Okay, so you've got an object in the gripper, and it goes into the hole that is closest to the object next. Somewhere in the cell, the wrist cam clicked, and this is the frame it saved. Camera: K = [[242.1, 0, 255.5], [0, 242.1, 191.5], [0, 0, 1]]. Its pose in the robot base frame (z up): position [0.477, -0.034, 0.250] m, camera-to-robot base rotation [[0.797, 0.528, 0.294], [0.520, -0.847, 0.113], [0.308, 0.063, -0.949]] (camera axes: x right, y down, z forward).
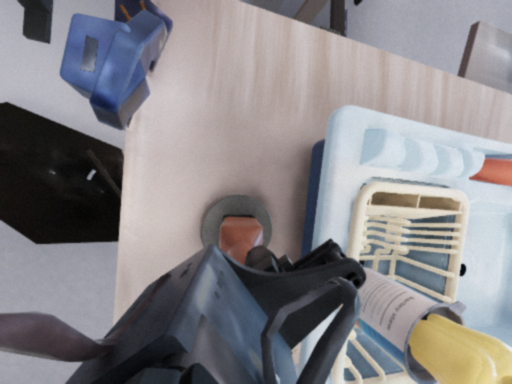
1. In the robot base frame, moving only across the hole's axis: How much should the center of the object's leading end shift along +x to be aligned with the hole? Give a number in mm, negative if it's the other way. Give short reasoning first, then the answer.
Move right ≈ 0.1 mm, along [0.84, 0.55, 0.00]
Move down in the image ≈ -0.1 mm, along [0.55, -0.84, 0.00]
x: 0.1 × 0.84 + -0.1 × 0.55 = 0.0 mm
=> 0.0
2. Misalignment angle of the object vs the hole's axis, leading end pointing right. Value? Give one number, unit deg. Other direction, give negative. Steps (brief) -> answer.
Leading end at (240, 232)
50 mm back along its center line: (241, 250)
If it were straight, that would be at (256, 247)
The difference has a component of 14.6 px left
At about 1.26 px/mm, that's 14.6 / 1.26 = 11.6 mm
Its rear end leans asin(11.6 / 50) = 13° that way, so its leading end points right
=> 13
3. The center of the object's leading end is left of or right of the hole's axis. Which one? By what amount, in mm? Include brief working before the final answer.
Leading end at (240, 232), hole at (238, 231)
Gap along the axis ≈ 7.4 mm
Pushed straight in, it lands at (238, 231)
Its miss has a component of 0.1 px left
Scale that way ≈ 0.98 px/mm
Offset = 0.1 / 0.98 = 0.1 mm
=> left, 0.1 mm
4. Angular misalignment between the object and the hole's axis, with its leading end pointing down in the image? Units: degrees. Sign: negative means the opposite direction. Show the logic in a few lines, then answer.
Leading end at (240, 232)
50 mm back along its center line: (241, 250)
If it were straight, that would be at (256, 247)
The difference has a component of 2.6 px down in the image
At about 1.28 px/mm, that's 2.6 / 1.28 = 2.0 mm
Its rear end leans asin(2.0 / 50) = 2° that way, so its leading end points up in the image
=> -2
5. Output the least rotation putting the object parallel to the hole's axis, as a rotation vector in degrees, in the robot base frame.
[-9, 10, 0]
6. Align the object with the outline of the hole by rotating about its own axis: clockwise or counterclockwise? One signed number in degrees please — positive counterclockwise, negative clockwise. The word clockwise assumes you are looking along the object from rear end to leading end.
-2
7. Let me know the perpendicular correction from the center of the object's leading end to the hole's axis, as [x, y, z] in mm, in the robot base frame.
[0.1, 0.2, 0.0]
